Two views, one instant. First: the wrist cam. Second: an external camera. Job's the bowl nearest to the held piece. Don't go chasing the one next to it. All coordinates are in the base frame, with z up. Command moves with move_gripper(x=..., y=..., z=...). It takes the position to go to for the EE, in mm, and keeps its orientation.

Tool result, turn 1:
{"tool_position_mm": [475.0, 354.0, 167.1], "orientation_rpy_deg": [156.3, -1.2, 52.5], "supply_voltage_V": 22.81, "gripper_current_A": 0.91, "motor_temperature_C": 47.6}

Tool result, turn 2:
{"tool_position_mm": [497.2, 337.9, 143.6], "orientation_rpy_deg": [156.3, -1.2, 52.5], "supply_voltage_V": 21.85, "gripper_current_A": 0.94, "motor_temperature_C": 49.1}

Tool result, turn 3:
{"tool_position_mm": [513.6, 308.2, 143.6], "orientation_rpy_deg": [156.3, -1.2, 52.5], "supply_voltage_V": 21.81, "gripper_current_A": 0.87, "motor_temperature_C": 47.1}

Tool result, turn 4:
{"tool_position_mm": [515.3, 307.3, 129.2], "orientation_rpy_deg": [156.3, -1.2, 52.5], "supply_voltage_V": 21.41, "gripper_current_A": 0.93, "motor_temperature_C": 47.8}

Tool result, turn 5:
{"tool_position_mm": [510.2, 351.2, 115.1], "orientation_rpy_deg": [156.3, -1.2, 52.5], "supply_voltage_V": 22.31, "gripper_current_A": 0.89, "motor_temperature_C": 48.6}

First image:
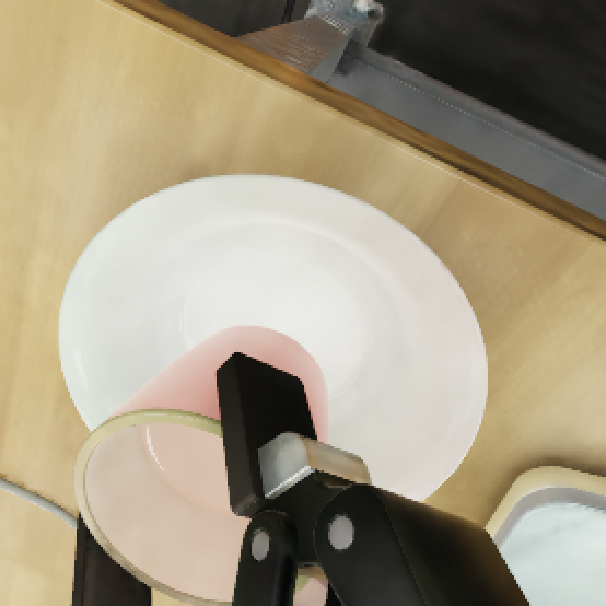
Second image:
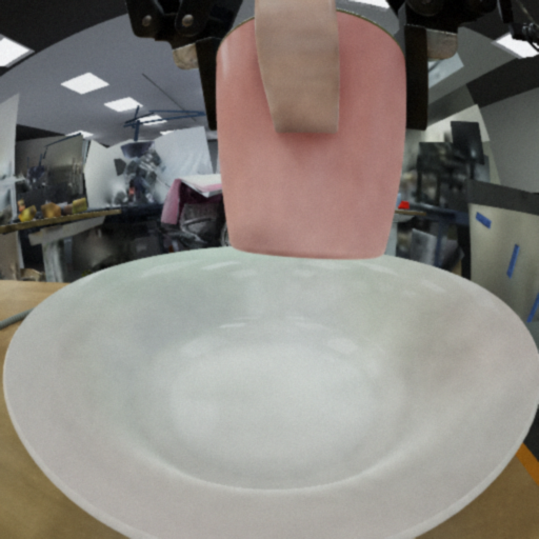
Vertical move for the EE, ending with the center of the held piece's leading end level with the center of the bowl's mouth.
move_gripper(x=510.2, y=351.2, z=104.3)

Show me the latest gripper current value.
0.89 A

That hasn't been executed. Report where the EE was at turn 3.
[513.6, 308.2, 143.6]

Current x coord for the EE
510.2
